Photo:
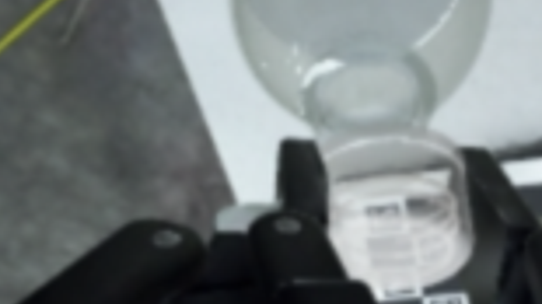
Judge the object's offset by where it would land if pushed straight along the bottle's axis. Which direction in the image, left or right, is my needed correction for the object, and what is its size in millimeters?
Left, 2.1 mm
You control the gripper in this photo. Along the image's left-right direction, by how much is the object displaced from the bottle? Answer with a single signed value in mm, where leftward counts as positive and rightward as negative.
-2.1 mm
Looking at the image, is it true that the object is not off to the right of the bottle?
No
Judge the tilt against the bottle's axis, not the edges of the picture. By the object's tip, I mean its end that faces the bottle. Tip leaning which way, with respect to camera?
Toward the camera.
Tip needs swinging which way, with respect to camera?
Away from the camera.
